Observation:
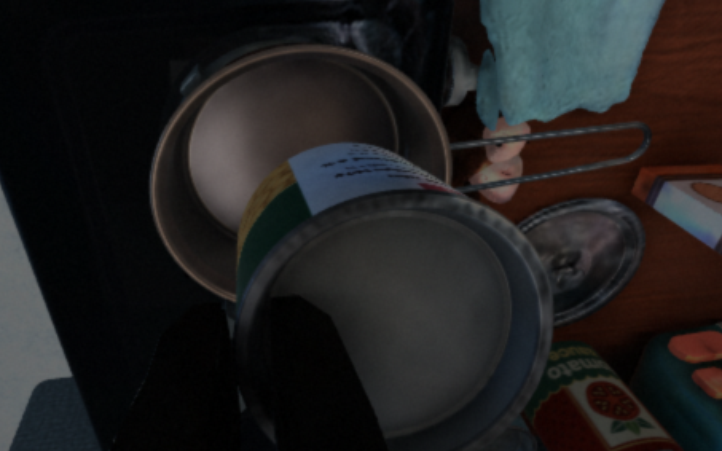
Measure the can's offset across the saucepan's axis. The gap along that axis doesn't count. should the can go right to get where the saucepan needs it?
no
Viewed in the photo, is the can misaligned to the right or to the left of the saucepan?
Right
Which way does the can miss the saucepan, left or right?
right
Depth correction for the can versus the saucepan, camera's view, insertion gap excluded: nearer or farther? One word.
nearer
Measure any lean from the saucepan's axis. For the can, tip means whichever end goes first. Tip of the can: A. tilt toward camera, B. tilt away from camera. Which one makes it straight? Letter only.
A
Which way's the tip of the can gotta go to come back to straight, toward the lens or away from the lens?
Toward
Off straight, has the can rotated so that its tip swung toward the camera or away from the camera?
Away from the camera
